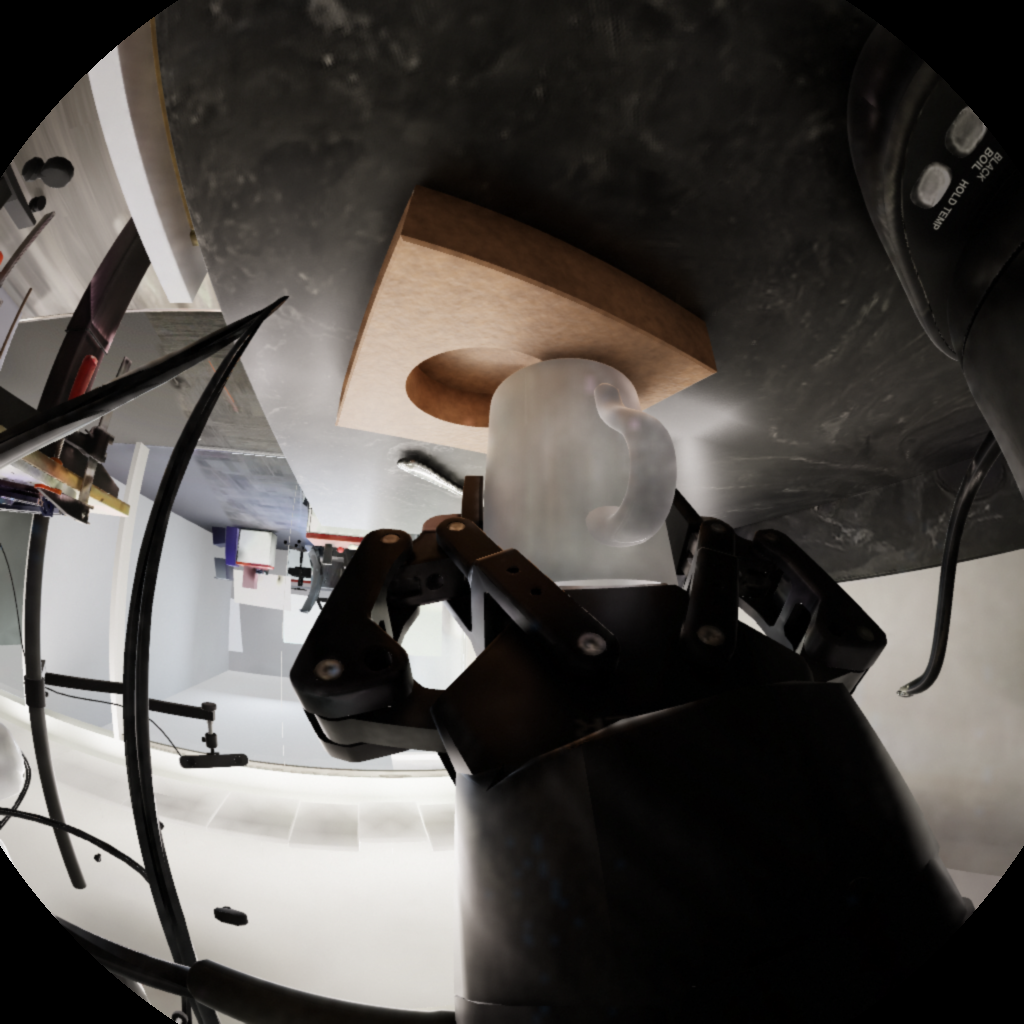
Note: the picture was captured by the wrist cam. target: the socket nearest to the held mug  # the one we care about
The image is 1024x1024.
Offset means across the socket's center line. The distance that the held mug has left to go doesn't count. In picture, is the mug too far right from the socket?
Yes

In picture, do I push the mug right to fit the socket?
No

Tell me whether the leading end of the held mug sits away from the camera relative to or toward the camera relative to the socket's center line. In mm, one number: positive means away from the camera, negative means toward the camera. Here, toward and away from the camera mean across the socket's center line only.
1

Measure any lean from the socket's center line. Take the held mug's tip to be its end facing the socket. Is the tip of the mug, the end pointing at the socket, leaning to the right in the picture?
No

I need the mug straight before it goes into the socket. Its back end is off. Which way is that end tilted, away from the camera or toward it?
Toward the camera.

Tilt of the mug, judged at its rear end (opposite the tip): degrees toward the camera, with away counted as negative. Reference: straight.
8°
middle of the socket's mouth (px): (486, 394)
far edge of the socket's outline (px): (491, 427)
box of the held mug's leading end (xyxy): [491, 355, 636, 441]
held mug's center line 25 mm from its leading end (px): (568, 454)
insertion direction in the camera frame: [0.02, -0.97, 0.23]
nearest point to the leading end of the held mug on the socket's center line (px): (485, 403)
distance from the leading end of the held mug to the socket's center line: 34 mm
